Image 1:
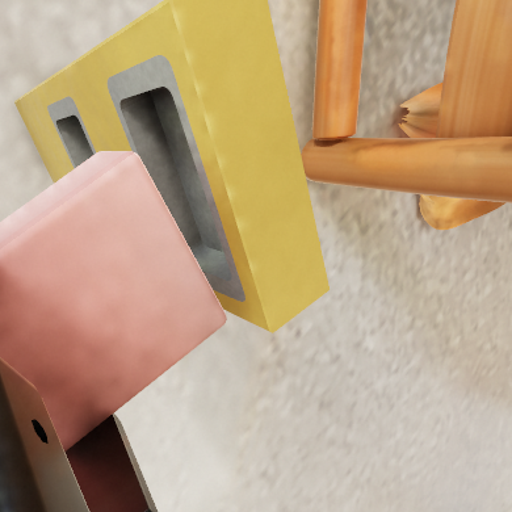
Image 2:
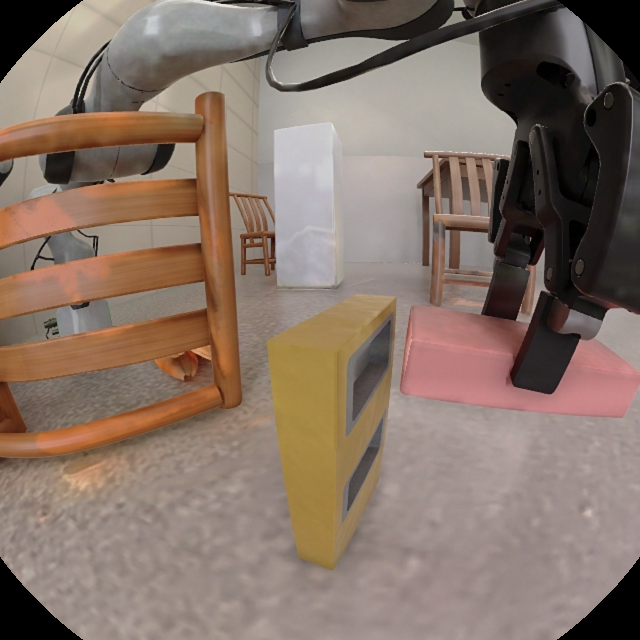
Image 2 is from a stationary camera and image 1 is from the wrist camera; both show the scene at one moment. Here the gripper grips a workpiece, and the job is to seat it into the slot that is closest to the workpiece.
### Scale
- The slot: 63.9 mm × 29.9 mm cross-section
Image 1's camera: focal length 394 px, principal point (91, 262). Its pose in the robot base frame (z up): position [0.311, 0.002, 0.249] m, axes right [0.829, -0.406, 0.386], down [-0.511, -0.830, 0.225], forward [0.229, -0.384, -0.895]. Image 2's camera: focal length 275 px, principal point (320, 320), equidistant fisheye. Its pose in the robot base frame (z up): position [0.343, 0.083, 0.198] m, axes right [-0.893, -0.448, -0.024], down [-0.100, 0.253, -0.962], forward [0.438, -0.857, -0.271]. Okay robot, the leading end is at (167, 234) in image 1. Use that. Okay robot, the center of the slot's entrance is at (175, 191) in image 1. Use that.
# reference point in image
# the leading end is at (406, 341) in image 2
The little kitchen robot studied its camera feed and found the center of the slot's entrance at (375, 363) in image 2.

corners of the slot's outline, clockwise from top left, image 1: (117, 100), (168, 84), (234, 283), (179, 262)
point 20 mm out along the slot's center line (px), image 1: (125, 221)
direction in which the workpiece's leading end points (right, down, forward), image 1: [0.80, -0.60, 0.10]
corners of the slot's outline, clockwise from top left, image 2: (390, 318), (388, 365), (352, 424), (354, 361)
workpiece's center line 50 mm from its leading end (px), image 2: (500, 356)
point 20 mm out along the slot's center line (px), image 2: (414, 369)
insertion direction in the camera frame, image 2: [-0.89, -0.10, 0.44]
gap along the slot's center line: 14 mm
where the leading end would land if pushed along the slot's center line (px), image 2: (379, 338)
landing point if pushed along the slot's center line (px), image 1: (203, 212)
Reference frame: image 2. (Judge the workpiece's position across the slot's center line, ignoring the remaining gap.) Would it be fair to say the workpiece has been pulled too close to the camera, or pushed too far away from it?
pushed
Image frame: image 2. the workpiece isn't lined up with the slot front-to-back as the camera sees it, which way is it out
back, away from the camera
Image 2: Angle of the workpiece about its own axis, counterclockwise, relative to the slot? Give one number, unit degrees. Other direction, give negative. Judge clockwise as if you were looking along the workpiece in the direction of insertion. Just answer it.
1.0
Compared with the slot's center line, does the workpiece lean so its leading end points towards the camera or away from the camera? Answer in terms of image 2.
towards
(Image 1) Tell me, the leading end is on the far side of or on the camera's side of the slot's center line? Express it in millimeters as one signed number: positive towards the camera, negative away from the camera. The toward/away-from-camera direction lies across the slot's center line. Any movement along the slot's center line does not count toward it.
8
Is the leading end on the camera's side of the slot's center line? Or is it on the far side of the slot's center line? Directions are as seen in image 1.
camera's side
